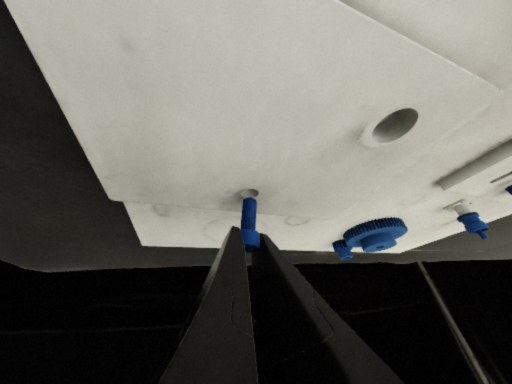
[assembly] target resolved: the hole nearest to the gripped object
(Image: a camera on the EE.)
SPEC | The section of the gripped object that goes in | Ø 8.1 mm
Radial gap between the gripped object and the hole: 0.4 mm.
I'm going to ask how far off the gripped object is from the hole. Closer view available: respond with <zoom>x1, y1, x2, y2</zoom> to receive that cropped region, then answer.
<zoom>190, 150, 290, 250</zoom>
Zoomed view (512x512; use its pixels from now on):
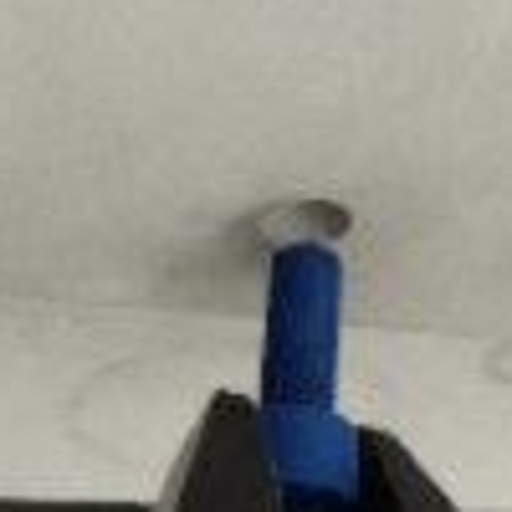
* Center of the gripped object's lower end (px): x=306, y=262
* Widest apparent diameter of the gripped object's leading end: 72 px
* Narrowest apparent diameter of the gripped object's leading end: 39 px
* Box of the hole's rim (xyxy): [273, 201, 350, 246]
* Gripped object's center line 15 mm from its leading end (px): x=298, y=382
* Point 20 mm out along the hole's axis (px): x=325, y=383
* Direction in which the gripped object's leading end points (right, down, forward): [0.04, -0.81, 0.59]
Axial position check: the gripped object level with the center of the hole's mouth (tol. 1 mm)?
No
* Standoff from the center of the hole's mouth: 4.1 mm
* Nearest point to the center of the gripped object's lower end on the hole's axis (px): x=314, y=253
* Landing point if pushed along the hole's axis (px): x=304, y=233
